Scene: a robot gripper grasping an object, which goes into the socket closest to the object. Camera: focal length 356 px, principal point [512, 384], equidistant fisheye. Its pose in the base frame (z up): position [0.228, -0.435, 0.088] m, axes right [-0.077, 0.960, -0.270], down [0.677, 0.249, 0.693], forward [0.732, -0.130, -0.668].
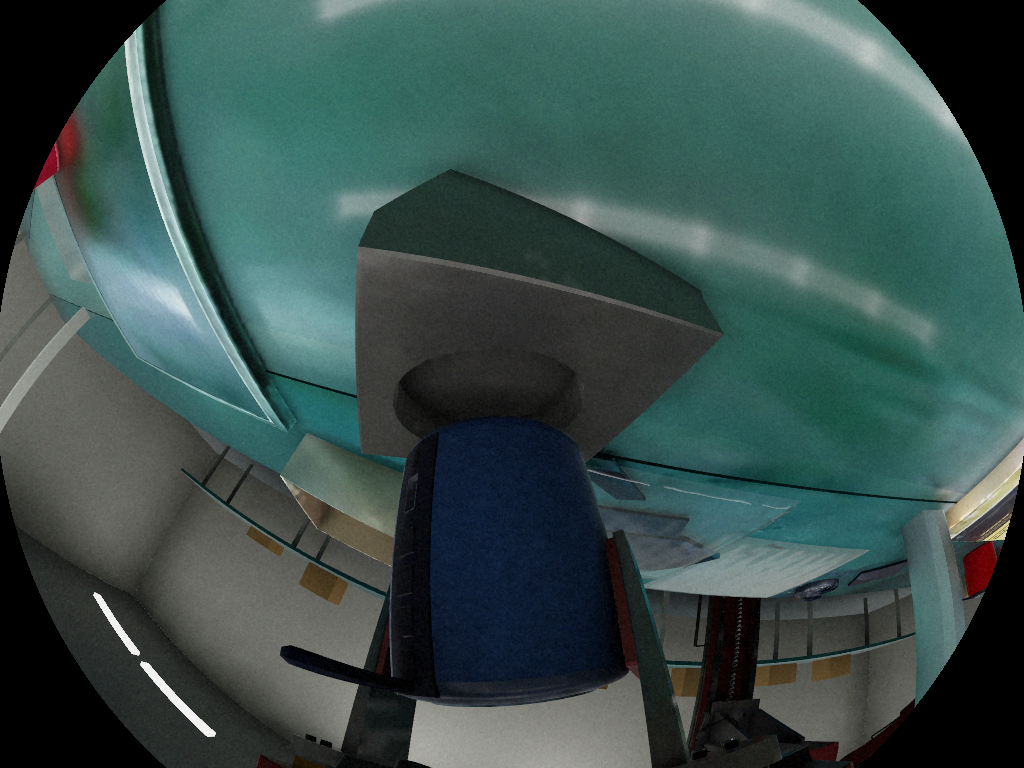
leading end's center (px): [494, 473]
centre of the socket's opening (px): [488, 410]
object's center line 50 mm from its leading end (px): [503, 591]
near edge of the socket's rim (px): [485, 345]
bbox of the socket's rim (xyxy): [393, 346, 584, 451]
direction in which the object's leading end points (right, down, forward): [-0.09, -0.67, 0.74]
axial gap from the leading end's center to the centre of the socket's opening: 19.7 mm
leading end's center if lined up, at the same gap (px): [491, 455]
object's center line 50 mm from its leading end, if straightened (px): [503, 594]
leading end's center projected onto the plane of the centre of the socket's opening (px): [491, 432]
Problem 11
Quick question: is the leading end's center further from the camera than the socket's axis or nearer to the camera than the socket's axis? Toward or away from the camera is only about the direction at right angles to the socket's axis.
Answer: further
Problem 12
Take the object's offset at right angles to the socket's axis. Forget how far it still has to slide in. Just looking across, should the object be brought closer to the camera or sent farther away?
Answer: closer
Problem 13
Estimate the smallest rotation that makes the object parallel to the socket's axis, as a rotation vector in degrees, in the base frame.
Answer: [-1, 11, -4]
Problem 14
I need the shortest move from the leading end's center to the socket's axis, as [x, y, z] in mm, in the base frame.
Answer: [-18.4, -0.8, 2.7]
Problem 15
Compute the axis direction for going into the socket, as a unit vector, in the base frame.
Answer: [-0.12, -0.36, -0.93]
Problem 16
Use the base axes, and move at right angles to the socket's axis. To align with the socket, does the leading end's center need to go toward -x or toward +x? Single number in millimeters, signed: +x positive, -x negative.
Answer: -18.4
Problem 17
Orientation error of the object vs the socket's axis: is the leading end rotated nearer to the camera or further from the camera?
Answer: further
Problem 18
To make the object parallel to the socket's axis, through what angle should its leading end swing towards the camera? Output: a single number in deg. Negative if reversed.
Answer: 12
